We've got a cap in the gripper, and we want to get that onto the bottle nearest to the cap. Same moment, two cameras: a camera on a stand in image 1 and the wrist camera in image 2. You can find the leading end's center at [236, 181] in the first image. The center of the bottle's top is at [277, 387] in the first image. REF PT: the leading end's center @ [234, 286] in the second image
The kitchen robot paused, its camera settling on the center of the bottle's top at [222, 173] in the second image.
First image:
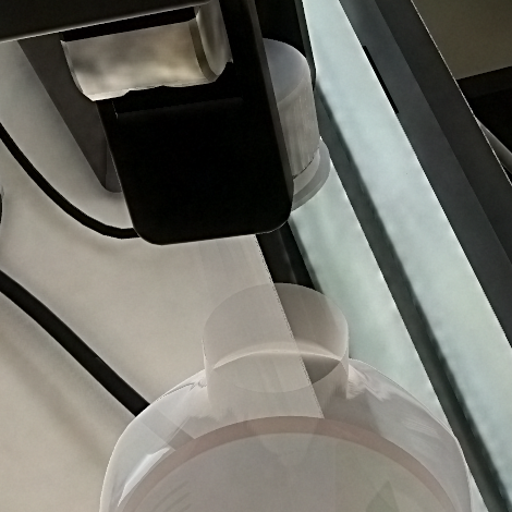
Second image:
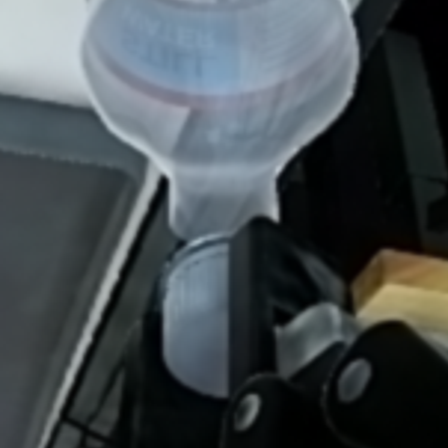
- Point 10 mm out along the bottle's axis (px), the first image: [275, 345]
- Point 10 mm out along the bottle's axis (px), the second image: [223, 211]
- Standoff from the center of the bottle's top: 34.6 mm
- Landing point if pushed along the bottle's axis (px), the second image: [229, 139]
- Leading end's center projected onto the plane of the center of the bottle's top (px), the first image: [247, 340]
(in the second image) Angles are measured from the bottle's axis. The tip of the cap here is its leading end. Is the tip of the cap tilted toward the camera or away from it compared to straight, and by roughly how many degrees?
Away from the camera, 13.4°
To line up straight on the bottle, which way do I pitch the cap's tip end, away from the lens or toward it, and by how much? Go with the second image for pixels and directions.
Toward the lens, 13.4°
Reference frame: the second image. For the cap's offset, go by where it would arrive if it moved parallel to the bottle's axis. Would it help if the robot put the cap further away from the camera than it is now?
Yes
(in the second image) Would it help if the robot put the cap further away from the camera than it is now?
Yes
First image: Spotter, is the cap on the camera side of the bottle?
No
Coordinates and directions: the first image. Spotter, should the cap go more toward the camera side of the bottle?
Yes
